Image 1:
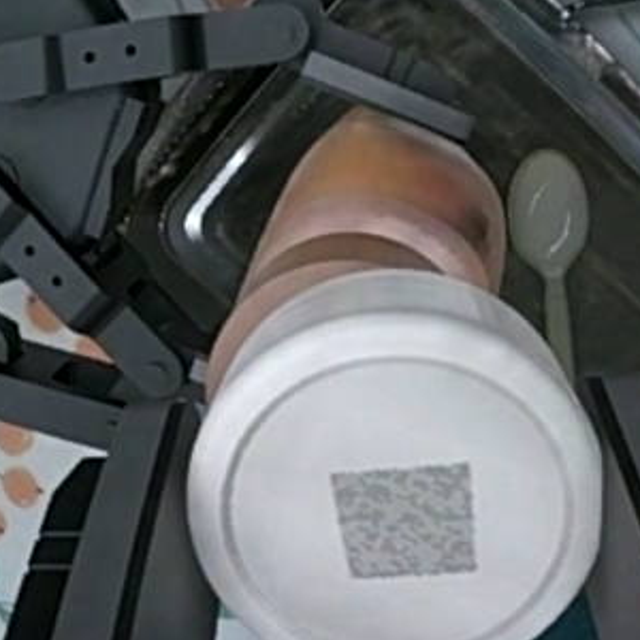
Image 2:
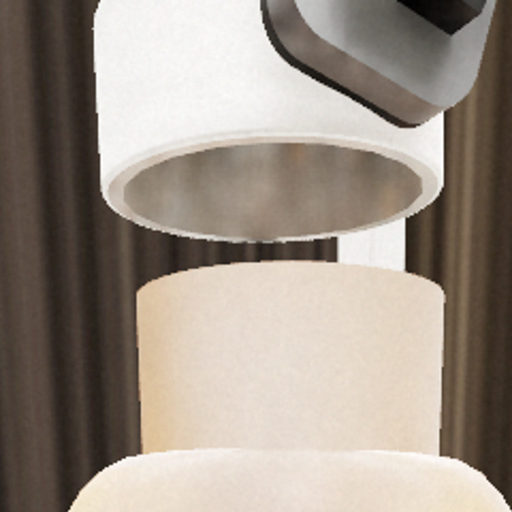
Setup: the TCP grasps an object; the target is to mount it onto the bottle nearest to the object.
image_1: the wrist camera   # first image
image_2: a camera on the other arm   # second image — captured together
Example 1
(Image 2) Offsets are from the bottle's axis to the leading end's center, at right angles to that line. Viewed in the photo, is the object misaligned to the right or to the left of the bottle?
Left
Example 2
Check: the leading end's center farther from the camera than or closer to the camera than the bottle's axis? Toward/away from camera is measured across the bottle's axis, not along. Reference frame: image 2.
Farther
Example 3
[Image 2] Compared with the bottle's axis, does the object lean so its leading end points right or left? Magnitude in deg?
Right, 1 degree
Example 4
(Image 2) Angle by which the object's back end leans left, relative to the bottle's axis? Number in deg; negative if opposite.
1
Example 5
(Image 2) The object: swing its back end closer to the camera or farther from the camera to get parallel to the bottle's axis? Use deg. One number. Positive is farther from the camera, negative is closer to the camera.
1
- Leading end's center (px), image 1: (395, 447)
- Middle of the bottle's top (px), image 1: (348, 402)
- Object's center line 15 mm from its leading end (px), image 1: (397, 511)
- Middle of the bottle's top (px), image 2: (289, 301)
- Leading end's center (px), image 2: (272, 197)
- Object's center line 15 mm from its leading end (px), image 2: (269, 53)
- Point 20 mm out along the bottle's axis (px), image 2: (288, 109)
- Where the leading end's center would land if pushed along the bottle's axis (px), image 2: (273, 311)
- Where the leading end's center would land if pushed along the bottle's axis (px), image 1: (393, 404)
